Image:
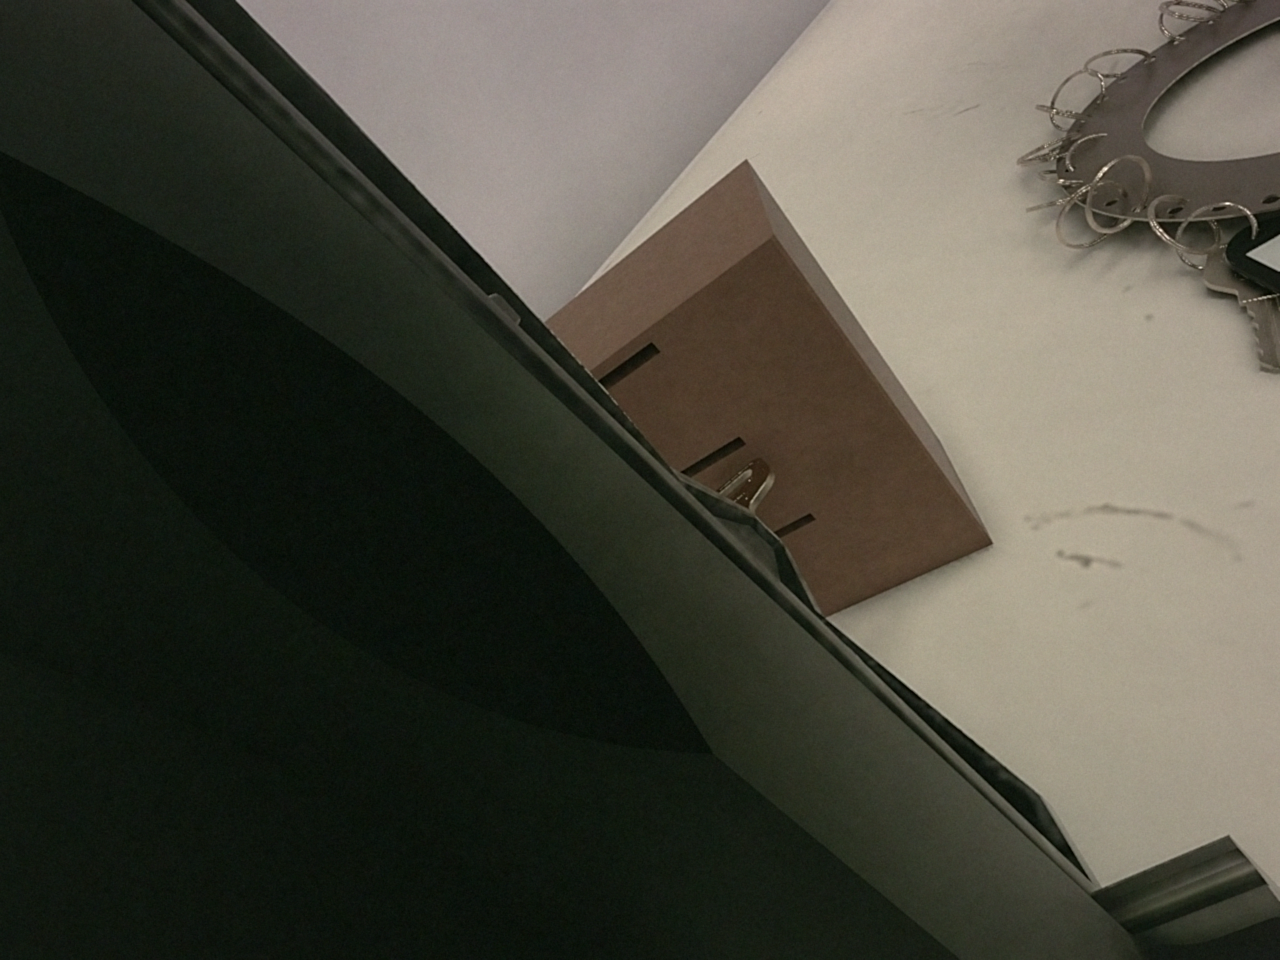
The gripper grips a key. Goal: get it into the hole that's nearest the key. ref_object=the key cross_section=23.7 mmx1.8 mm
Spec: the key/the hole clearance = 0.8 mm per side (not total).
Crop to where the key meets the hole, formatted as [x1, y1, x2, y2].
[600, 360, 850, 610]
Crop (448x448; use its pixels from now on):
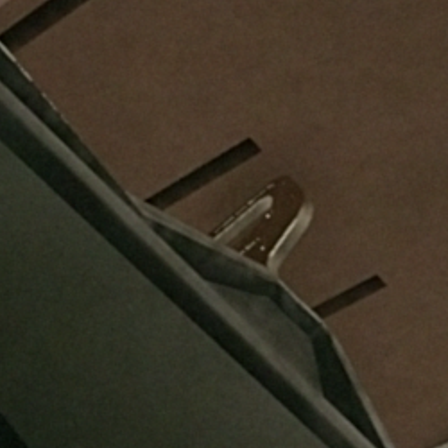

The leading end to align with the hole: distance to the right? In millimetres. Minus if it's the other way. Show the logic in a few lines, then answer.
Leading end at (236, 217), hole at (183, 187)
Gap along the axis ≈ 9.2 mm
Pushed straight in, it lands at (230, 175)
Its miss has a component of 47.6 px to the right
Scale that way ≈ 6.98 px/mm
Offset = 47.6 / 6.98 = 6.8 mm
Answer: -6.8

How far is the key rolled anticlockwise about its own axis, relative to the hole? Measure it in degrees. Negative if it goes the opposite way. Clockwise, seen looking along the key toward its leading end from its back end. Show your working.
Across its leading end, its midline runs from (188, 258) to (286, 175)
Matched to the hole, that would run from (182, 253) to (292, 181)
So it's rolled about 8° anticlockwise
Answer: 8

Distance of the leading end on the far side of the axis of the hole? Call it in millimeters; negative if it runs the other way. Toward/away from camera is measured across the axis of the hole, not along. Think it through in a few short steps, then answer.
Leading end at (236, 217), hole at (183, 187)
Gap along the axis ≈ 9.2 mm
Pushed straight in, it lands at (230, 175)
Its miss has a component of 6.6 px nearer to the camera
Scale that way ≈ 5.28 px/mm
Offset = 6.6 / 5.28 = 1.2 mm
Answer: -1.2

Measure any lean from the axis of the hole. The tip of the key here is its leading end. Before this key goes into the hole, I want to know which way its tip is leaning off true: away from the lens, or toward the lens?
Away from the lens

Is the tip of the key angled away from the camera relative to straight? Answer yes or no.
yes

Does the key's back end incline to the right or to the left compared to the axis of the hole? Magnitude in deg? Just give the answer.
3° left

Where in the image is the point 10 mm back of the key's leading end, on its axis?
(238, 250)

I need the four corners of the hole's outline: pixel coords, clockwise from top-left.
(108, 222), (249, 136), (263, 151), (122, 235)

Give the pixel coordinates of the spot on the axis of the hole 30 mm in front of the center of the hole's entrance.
(198, 341)

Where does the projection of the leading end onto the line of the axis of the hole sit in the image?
(187, 230)

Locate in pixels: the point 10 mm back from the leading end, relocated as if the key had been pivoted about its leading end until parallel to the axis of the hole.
(243, 268)
